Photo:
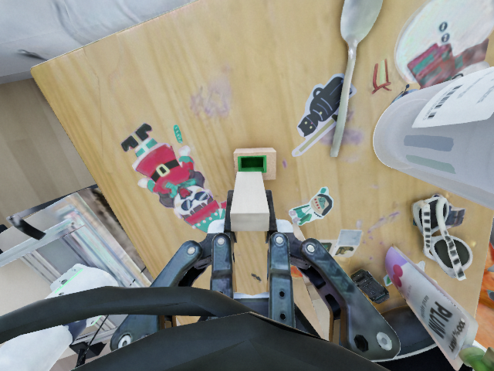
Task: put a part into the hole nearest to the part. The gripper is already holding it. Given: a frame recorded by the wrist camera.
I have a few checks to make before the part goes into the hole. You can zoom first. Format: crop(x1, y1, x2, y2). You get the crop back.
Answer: crop(200, 160, 300, 260)
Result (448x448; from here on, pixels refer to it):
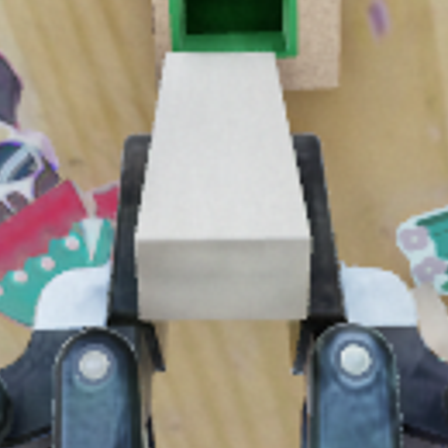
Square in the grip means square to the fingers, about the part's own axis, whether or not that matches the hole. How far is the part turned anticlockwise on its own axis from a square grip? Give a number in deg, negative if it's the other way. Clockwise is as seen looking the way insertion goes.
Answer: -1
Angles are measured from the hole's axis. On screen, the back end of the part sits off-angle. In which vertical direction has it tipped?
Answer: Down
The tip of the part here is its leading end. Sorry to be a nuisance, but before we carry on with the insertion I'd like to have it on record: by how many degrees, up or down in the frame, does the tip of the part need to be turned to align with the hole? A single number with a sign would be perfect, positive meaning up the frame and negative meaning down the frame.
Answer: -6°
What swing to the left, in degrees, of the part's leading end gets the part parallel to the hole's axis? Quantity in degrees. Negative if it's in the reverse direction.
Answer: -1
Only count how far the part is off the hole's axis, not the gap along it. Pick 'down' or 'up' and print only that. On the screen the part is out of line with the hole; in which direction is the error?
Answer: down
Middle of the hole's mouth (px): (233, 20)
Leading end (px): (219, 81)
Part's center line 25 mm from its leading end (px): (220, 128)
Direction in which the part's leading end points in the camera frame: [0.00, -0.41, 0.91]
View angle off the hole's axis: 12°
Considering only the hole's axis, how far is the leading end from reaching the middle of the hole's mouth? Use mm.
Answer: Hard to tell from nearly end-on: roughly 1 to 20 mm. A look from the side would settle it.
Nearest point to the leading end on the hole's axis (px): (234, 28)
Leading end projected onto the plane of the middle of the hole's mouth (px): (220, 72)
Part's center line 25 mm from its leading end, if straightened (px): (218, 117)
